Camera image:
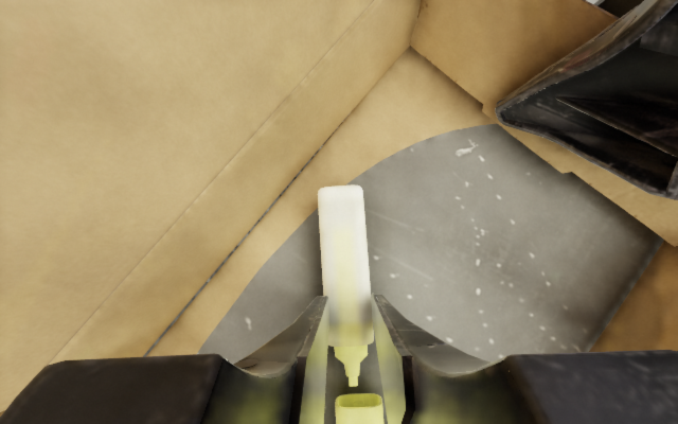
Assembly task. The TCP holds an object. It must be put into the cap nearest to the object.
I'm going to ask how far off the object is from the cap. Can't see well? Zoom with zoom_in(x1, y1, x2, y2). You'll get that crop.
zoom_in(280, 294, 410, 424)
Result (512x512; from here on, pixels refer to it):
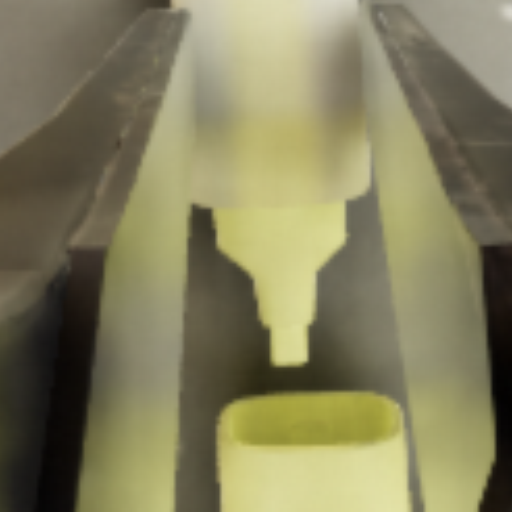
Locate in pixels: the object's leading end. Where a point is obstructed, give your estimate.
(290, 361)
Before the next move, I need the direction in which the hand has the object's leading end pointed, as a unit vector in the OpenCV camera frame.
[0.07, 1.00, -0.01]
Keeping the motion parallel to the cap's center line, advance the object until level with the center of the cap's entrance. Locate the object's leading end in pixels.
(294, 428)
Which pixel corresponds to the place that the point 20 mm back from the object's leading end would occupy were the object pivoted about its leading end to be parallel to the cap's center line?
(280, 195)
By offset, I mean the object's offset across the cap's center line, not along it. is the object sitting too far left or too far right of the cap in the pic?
too far left
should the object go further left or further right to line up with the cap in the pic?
further right
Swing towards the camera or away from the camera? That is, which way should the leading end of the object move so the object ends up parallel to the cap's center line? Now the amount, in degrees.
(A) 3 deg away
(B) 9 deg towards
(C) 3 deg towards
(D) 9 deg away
B
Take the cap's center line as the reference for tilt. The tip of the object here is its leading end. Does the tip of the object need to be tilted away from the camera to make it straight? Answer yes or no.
no
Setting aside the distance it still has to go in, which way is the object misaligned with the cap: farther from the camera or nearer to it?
Nearer
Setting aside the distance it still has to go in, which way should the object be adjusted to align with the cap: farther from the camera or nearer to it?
Farther
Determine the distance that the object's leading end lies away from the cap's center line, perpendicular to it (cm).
0.3
